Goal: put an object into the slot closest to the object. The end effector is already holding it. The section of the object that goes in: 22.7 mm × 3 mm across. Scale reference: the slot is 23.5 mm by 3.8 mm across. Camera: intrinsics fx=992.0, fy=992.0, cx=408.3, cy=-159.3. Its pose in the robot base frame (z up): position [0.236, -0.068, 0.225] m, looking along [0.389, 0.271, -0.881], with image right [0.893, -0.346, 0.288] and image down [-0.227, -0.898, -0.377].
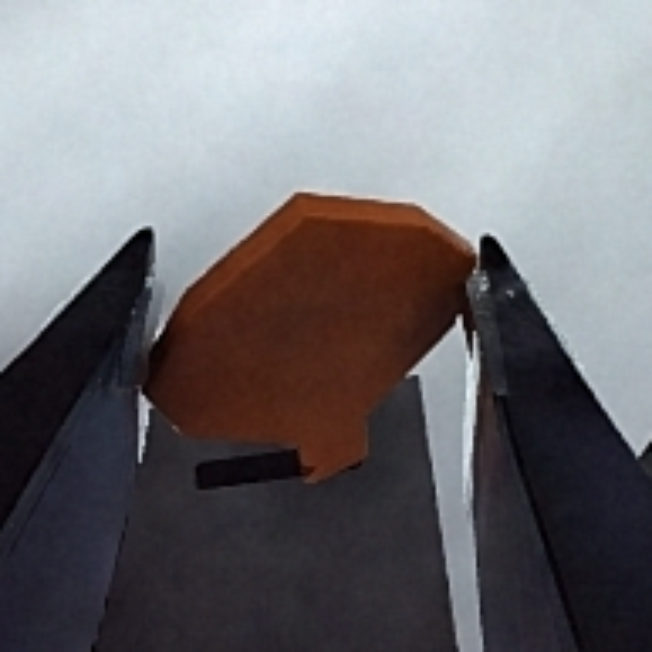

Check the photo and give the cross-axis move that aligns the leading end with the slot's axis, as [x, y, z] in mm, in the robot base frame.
[-3.6, 10.5, -9.0]

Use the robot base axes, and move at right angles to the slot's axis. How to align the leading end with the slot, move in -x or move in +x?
-x

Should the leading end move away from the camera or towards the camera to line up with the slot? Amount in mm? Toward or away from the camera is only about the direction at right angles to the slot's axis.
Away, 12.4 mm

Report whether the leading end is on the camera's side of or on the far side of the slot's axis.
Camera's side

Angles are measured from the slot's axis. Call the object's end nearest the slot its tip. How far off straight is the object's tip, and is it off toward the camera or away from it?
10°, away from the camera

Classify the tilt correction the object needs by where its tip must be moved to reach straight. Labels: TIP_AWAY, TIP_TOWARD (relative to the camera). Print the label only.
TIP_TOWARD

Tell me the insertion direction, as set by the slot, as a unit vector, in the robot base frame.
[0.00, -0.65, -0.76]

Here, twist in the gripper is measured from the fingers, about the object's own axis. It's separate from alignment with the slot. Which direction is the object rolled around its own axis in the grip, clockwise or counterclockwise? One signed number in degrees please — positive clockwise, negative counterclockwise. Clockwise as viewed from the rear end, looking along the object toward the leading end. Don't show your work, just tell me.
-22

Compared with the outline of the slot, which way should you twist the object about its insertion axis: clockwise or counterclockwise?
Twist it clockwise.

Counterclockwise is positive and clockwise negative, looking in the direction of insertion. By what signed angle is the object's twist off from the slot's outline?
+15°

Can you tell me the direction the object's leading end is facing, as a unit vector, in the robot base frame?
[0.07, -0.52, -0.85]
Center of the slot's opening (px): (278, 465)
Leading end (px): (333, 460)
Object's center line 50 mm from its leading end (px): (306, 250)
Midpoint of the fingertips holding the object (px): (321, 272)
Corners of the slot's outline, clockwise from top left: (194, 462), (360, 440), (362, 468), (193, 491)
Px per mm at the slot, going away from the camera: 7.2
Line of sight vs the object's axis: 19°
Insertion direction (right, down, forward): [0.01, 0.87, 0.49]
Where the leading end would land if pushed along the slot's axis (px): (340, 550)
